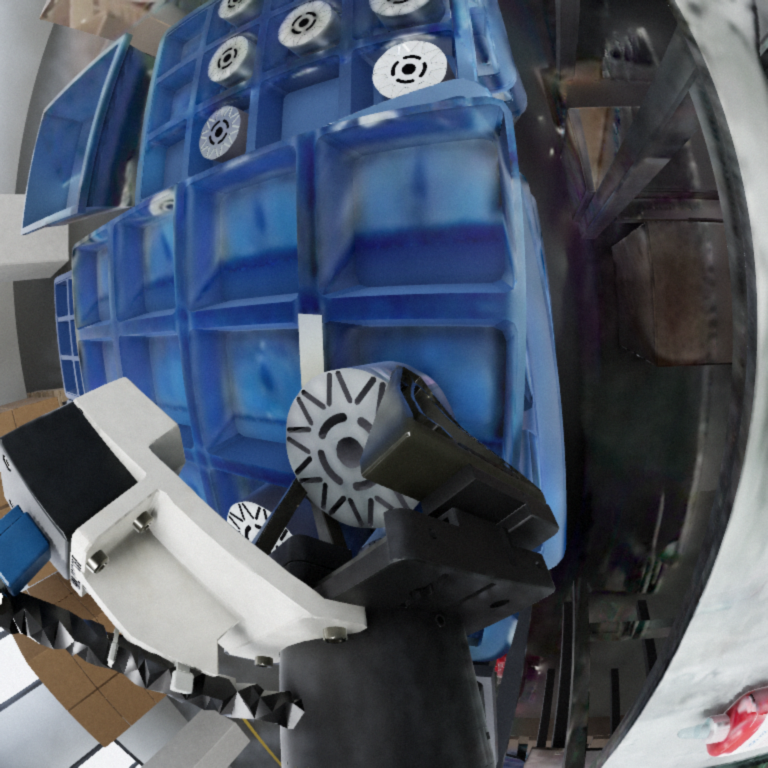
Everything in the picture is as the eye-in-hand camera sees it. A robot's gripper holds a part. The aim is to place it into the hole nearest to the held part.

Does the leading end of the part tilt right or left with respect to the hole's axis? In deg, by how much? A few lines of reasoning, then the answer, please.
Leading end at [389, 431]
30 mm back along its center line: [361, 446]
If it were straight, that would be at [365, 452]
The difference has a component of 4.2 px left
At about 1.97 px/mm, that's 4.2 / 1.97 = 2.1 mm
Its tail end leans asin(2.1 / 30) = 4° that way, so its leading end points right
Answer: right, 4°

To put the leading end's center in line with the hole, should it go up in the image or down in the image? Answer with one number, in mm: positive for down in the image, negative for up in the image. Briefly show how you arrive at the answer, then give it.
Leading end at [389, 431], hole at [413, 413]
Gap along the axis ≈ 7.9 mm
Pushed straight in, it lands at [394, 426]
Its miss has a component of 15.9 px down in the image
Scale that way ≈ 1.74 px/mm
Offset = 15.9 / 1.74 = 9.1 mm
Answer: -9.1

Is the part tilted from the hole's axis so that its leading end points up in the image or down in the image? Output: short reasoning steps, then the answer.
Leading end at [389, 431]
30 mm back along its center line: [361, 446]
If it were straight, that would be at [365, 452]
The difference has a component of 4.9 px up in the image
At about 1.97 px/mm, that's 4.9 / 1.97 = 2.5 mm
Its tail end leans asin(2.5 / 30) = 5° that way, so its leading end points down in the image
Answer: down

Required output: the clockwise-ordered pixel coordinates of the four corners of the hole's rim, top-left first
[320, 320], [518, 318], [508, 506], [333, 481]

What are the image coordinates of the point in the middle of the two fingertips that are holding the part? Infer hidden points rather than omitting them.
[353, 430]

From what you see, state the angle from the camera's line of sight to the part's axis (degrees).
30°

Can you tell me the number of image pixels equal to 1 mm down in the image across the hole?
1.8

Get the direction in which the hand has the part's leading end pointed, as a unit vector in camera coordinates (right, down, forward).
[0.45, -0.13, 0.89]
